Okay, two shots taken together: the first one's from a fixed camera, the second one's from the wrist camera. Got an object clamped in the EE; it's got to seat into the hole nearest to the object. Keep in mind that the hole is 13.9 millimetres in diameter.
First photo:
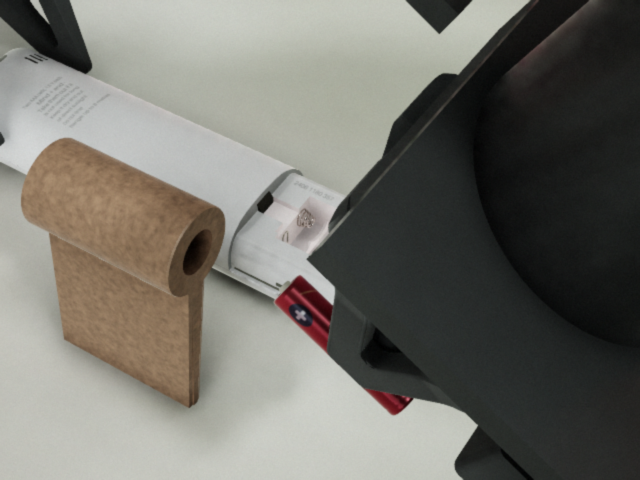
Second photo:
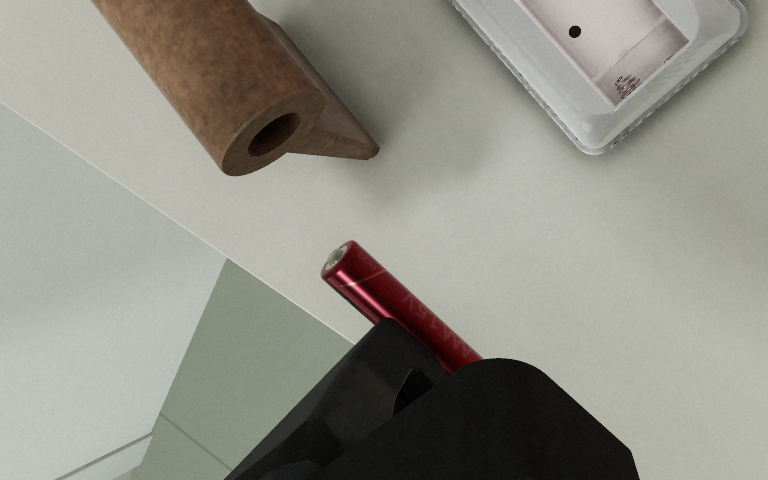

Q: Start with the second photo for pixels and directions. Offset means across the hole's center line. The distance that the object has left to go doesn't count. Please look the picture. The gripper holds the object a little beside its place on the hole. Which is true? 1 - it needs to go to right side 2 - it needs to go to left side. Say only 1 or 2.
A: 1

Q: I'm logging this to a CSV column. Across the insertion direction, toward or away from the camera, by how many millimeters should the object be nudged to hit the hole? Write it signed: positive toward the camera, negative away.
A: -6

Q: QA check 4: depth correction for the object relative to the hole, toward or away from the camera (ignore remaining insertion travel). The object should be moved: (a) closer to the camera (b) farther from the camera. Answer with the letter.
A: b

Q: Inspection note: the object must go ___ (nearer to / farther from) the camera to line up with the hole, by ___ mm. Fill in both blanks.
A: Farther from, 6 mm

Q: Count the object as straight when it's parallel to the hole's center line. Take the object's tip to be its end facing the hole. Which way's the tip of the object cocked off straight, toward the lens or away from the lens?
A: Toward

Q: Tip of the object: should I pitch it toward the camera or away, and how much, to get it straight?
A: Away, 27°

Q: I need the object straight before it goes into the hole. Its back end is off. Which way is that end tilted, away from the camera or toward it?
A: Away from the camera.

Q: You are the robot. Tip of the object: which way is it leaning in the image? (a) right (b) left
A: b

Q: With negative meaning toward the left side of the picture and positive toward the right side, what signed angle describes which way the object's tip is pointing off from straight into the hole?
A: -9°
